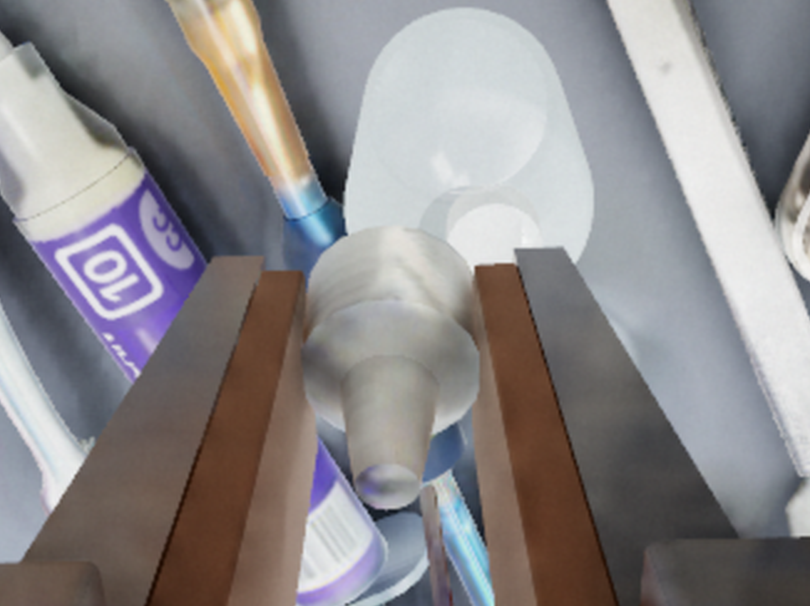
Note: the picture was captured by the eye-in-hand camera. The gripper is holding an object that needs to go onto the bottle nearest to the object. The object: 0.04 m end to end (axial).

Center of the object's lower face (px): (392, 298)
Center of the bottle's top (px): (495, 250)
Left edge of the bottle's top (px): (446, 253)
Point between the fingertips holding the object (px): (392, 358)
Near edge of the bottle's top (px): (493, 203)
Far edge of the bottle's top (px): (496, 294)
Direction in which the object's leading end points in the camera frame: [0.00, -0.69, 0.72]
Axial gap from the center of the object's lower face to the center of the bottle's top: 27 mm
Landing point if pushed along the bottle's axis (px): (398, 177)
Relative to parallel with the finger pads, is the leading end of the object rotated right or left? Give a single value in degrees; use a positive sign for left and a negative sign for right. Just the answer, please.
-1
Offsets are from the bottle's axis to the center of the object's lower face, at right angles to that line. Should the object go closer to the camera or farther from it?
Farther
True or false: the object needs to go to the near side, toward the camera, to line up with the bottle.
False
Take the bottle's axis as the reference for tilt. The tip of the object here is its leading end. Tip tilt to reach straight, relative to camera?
11° away from the camera.
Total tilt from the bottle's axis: 11°
